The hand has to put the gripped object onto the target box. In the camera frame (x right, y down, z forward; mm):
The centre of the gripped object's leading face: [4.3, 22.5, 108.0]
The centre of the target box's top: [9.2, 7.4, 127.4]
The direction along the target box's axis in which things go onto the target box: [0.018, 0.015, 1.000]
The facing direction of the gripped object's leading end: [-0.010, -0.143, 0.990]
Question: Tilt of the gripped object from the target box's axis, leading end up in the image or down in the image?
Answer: Up
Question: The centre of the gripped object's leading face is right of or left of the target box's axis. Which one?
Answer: Left
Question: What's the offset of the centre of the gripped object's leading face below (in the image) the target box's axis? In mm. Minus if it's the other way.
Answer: 15
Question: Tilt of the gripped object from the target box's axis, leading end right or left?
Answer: Left
